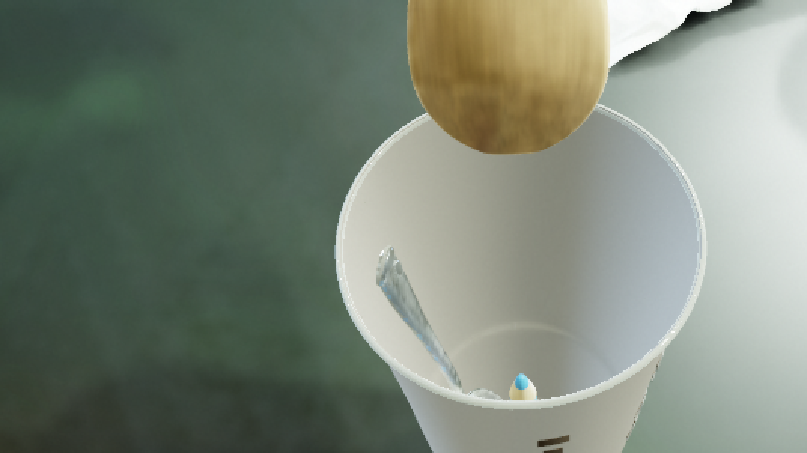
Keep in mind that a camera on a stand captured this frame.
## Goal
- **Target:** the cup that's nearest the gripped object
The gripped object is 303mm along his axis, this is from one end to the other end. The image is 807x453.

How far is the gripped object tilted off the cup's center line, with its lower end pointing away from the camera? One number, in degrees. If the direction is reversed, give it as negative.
-7.7
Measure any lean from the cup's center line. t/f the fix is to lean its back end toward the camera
true
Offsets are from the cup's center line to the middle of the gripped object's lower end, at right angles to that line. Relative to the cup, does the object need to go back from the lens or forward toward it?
Forward toward the lens, 14 mm.
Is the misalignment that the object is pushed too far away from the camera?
Yes
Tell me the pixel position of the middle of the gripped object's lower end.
(512, 148)
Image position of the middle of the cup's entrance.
(517, 237)
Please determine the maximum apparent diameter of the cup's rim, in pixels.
357
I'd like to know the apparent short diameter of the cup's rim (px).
304
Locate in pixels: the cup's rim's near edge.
(525, 400)
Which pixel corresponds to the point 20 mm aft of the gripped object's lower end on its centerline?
(510, 92)
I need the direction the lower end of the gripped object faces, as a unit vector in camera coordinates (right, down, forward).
[0.09, 0.57, 0.81]
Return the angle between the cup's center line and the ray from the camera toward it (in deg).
31.2
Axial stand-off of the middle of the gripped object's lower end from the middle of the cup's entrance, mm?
21 mm
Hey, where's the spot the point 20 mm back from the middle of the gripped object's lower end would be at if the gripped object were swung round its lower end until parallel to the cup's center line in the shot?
(510, 100)
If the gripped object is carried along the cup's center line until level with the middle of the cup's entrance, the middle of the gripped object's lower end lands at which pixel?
(514, 193)
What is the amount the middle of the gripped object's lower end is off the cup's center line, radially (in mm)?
14
